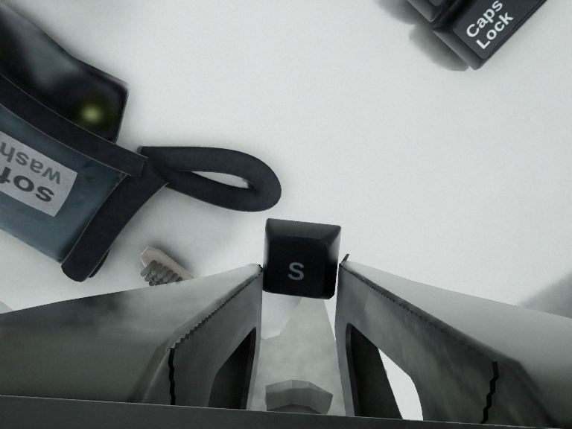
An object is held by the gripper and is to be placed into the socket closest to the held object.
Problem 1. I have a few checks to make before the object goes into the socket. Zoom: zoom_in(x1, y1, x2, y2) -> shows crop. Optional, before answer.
zoom_in(170, 99, 500, 429)
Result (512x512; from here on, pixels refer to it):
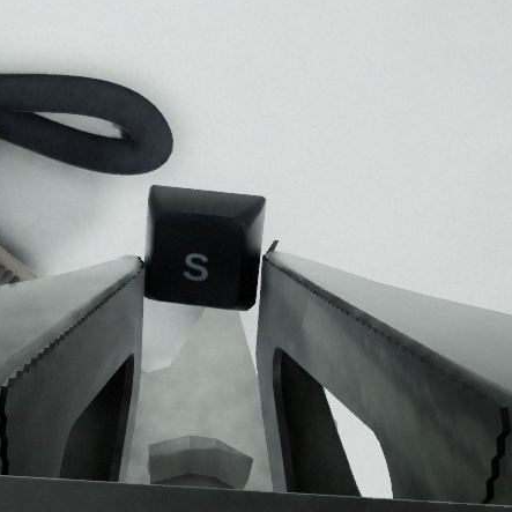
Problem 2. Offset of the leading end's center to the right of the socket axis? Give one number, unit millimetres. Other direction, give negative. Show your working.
Leading end at (196, 306), socket at (198, 466)
Gap along the axis ≈ 34.5 mm
Pushed straight in, it lands at (195, 456)
Its miss has a component of 3.2 px to the left
Scale that way ≈ 5.57 px/mm
Offset = 3.2 / 5.57 = 0.6 mm
So: -0.6
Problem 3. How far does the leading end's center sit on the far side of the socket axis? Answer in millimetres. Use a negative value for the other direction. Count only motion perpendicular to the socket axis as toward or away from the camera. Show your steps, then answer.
Leading end at (196, 306), socket at (198, 466)
Gap along the axis ≈ 34.5 mm
Pushed straight in, it lands at (195, 456)
Its miss has a component of 9.7 px further from the camera
Scale that way ≈ 4.84 px/mm
Offset = 9.7 / 4.84 = 2.0 mm
So: +2.0
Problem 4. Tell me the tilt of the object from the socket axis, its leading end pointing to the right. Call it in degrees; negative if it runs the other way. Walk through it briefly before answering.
Leading end at (196, 306)
10 mm back along its center line: (201, 246)
If it were straight, that would be at (196, 253)
The difference has a component of 4.4 px to the right
At about 6.69 px/mm, that's 4.4 / 6.69 = 0.7 mm
Its tail end leans asin(0.7 / 10) = 4° that way, so its leading end points to the left
So: -4
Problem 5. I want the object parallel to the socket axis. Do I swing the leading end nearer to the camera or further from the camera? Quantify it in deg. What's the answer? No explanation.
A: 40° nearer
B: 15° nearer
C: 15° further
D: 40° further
C
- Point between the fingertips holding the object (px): (201, 289)
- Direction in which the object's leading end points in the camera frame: [-0.07, 0.97, 0.23]
